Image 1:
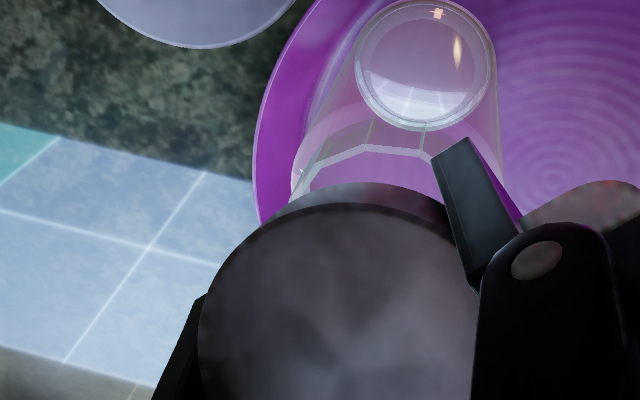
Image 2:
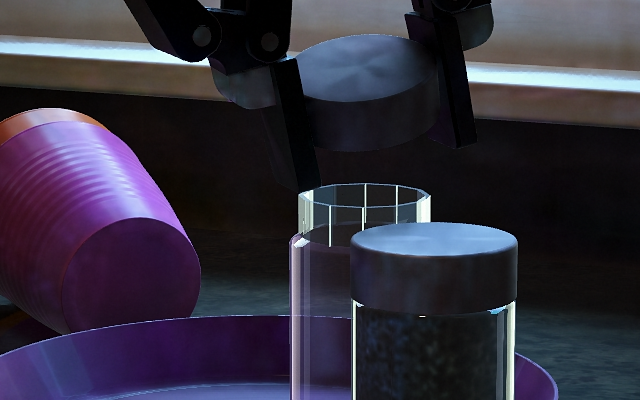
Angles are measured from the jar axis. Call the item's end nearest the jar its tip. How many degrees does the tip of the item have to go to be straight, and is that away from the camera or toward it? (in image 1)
19°, toward the camera
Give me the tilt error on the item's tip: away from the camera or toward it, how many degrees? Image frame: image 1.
Away from the camera, 19°
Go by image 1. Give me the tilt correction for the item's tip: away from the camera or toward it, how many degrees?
Toward the camera, 19°
